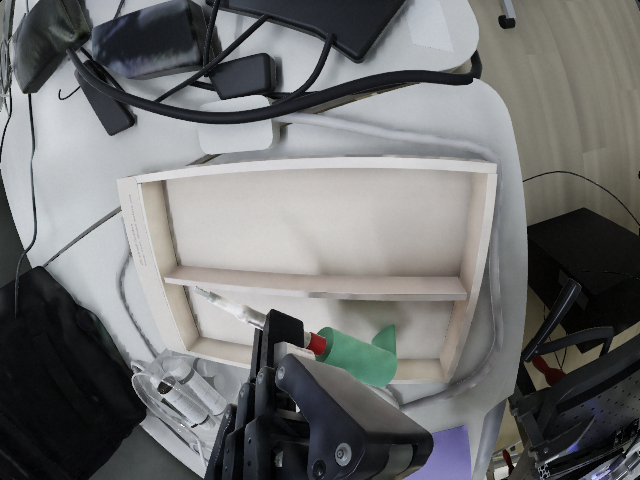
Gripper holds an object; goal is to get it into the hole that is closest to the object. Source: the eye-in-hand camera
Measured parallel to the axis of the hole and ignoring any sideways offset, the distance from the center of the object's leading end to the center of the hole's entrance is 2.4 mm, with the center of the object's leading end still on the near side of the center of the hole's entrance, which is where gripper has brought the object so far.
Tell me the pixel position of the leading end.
[322, 347]
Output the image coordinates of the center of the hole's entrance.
[320, 346]
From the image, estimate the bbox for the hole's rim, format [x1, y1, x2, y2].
[314, 336, 326, 356]
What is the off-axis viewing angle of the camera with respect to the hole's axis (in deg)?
61 degrees
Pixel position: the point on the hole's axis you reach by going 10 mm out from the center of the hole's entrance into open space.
[307, 341]
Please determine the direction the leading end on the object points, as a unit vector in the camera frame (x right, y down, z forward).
[0.82, 0.48, 0.32]
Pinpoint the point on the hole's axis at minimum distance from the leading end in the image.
[317, 345]
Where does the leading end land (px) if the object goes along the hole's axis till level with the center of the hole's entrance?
[325, 348]
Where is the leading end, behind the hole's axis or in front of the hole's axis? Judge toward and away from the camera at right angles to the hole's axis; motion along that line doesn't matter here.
in front
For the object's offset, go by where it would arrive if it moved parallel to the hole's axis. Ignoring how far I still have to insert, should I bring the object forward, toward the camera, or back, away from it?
I should bring it back.
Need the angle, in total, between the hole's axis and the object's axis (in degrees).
1 degree
